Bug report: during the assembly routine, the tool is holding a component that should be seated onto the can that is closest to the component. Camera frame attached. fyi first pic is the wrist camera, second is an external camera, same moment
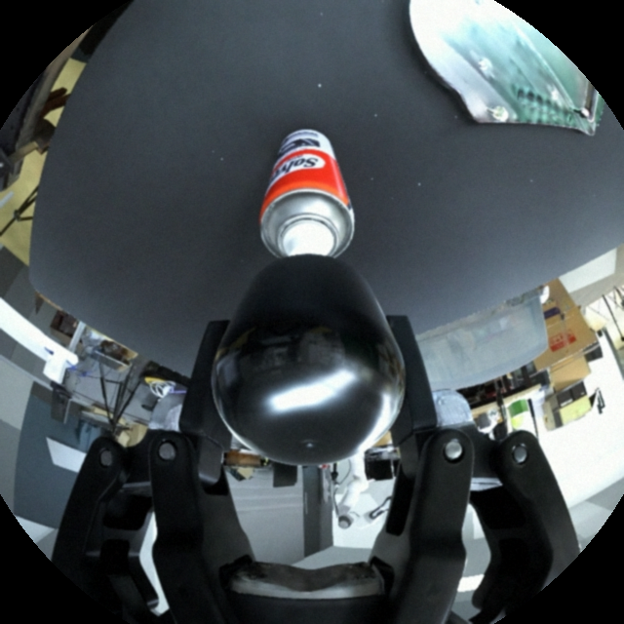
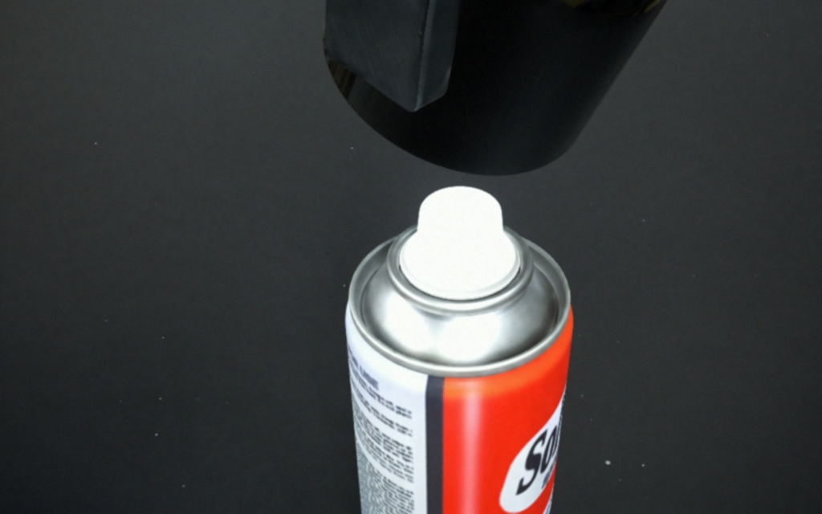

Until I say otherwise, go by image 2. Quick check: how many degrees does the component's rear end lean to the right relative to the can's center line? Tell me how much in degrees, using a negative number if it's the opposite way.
19.0
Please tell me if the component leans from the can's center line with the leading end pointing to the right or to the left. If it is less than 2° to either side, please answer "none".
Left
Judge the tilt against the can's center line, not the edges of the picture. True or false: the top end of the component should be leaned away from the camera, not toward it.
True
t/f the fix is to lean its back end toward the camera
false
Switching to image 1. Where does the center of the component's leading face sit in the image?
(308, 321)
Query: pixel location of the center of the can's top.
(307, 260)
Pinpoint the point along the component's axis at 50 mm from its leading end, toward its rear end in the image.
(308, 435)
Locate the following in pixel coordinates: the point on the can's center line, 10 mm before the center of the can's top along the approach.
(307, 275)
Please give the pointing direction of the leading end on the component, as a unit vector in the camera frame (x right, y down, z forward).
[-0.01, -0.48, 0.88]
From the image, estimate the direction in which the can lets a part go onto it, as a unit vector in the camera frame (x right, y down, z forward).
[-0.02, -0.81, 0.59]
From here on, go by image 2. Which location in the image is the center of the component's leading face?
(458, 63)
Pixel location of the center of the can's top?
(460, 208)
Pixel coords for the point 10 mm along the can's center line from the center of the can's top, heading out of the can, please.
(461, 168)
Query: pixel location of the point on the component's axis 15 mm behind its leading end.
(487, 5)
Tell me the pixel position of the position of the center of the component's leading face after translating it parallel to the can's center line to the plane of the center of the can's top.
(456, 206)
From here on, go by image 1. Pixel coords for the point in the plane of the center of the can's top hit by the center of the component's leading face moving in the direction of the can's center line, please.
(307, 261)
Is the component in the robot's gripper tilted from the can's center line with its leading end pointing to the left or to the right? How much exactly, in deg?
Right, 0.5°
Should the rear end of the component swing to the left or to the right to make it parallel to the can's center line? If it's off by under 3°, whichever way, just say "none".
none
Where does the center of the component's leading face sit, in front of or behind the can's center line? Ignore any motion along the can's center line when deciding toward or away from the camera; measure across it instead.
Behind
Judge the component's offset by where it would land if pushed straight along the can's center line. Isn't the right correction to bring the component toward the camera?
Yes
